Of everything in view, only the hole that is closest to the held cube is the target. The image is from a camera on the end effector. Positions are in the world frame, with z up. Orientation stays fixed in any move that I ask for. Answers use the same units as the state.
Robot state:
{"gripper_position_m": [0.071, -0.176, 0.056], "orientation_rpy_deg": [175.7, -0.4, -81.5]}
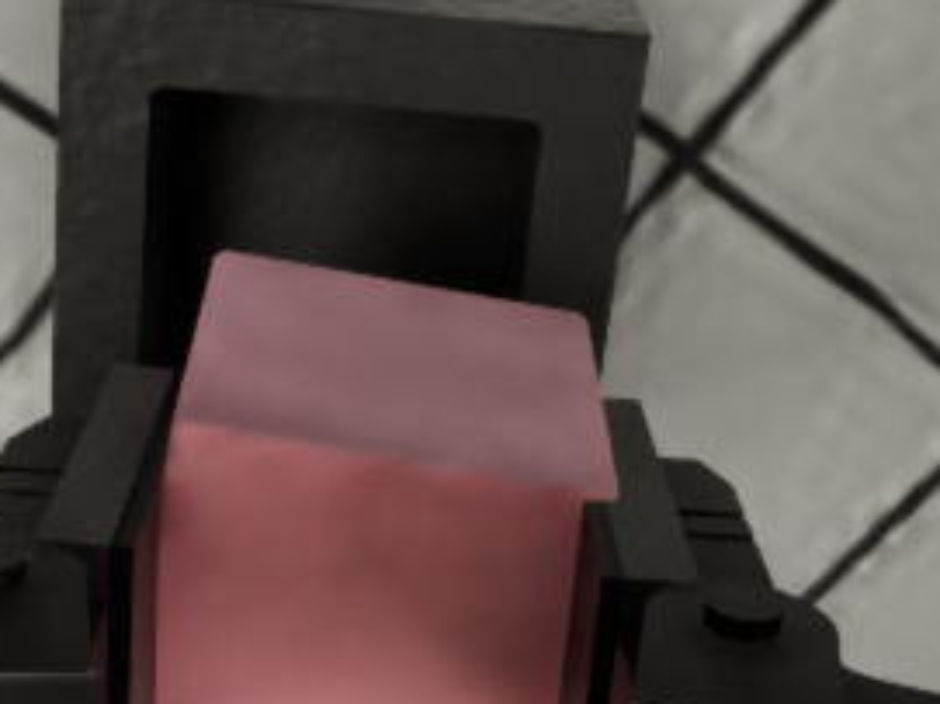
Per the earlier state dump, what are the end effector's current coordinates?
[0.071, -0.176, 0.056]
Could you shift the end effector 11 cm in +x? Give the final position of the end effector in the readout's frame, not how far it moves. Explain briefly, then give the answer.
Now at [0.071, -0.176, 0.056]
Move by [0.110, 0.000, 0.000]
x: 0.071 + 0.110 = 0.181
y: -0.176 + 0.000 = -0.176
z: 0.056 + 0.000 = 0.056
Answer: [0.181, -0.176, 0.056]
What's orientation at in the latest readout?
[175.7, -0.4, -81.5]
